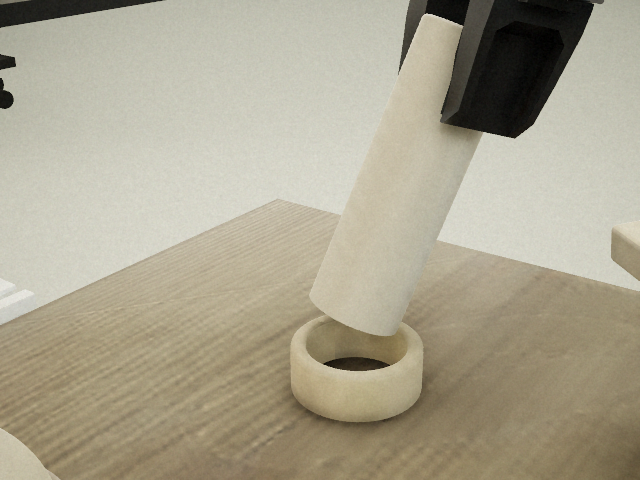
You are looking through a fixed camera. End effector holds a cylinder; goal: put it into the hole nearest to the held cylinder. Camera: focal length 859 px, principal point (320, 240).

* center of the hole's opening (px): (356, 341)
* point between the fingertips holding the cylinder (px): (456, 118)
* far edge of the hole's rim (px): (357, 316)
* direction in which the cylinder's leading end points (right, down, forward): [-0.38, 0.90, 0.23]
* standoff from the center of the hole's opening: 8.6 mm
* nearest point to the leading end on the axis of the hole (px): (357, 317)
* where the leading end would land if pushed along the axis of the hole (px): (352, 336)
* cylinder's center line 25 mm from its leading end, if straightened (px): (353, 239)

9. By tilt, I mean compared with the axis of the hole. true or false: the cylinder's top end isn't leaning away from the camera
false

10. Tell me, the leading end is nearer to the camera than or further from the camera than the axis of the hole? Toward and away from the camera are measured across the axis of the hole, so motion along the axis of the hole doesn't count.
further

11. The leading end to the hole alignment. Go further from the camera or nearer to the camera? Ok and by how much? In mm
3.0 mm nearer

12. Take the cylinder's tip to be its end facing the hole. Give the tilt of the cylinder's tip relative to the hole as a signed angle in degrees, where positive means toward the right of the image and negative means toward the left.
-22°

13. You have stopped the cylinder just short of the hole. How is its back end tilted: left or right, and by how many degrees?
Right, 22°
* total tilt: 24 degrees
